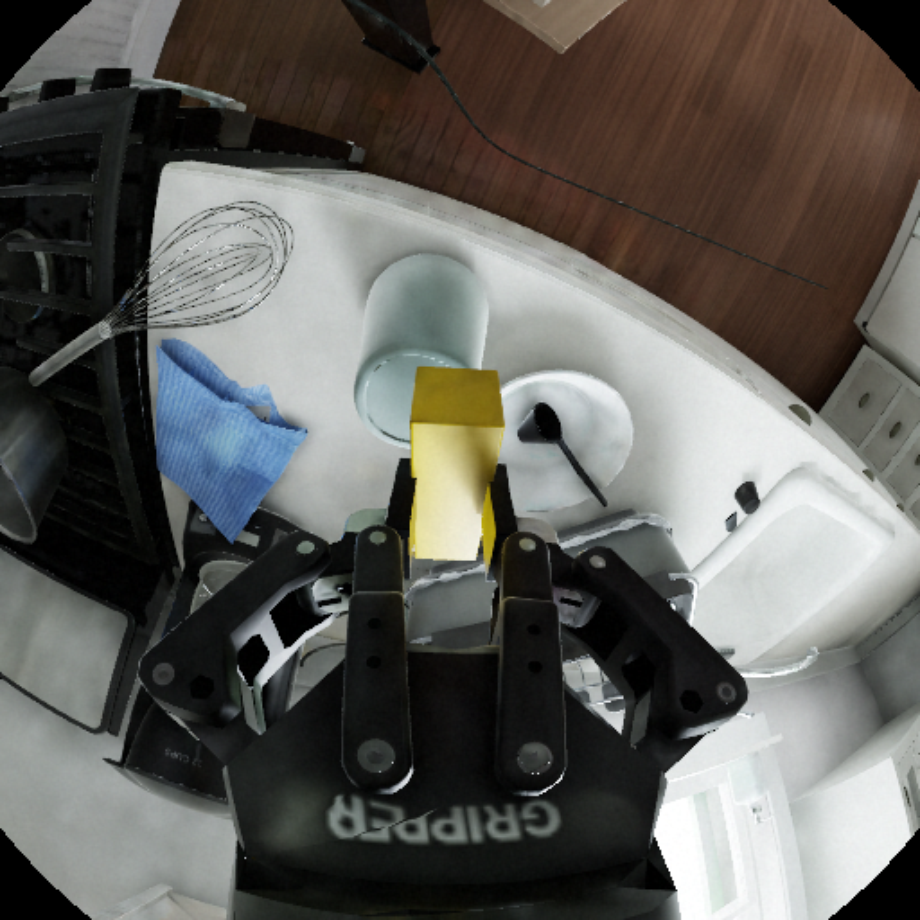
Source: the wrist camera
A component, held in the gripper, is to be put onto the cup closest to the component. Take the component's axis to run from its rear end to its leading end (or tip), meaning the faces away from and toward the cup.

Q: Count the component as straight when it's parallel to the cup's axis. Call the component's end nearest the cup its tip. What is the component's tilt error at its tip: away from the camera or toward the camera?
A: The tip is off by 10° toward the camera.
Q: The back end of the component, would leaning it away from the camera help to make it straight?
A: No
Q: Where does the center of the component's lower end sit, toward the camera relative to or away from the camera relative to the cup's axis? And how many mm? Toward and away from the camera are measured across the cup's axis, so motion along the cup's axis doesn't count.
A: 3 mm away
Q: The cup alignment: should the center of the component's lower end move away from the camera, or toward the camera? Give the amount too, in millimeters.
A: 3 mm toward
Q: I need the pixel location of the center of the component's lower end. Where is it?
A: (450, 451)
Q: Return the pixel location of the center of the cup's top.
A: (414, 400)
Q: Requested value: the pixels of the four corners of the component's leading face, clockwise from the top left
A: (416, 364), (498, 368), (474, 510), (417, 508)
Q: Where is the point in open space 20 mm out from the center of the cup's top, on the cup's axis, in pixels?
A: (411, 425)
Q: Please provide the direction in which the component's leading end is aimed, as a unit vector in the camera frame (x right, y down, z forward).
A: [-0.01, -0.75, 0.66]
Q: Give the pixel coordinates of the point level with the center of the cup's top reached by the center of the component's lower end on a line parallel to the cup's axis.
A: (450, 408)
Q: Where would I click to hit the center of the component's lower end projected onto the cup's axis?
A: (409, 443)
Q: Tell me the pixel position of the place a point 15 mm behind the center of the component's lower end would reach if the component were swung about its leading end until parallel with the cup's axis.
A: (450, 476)
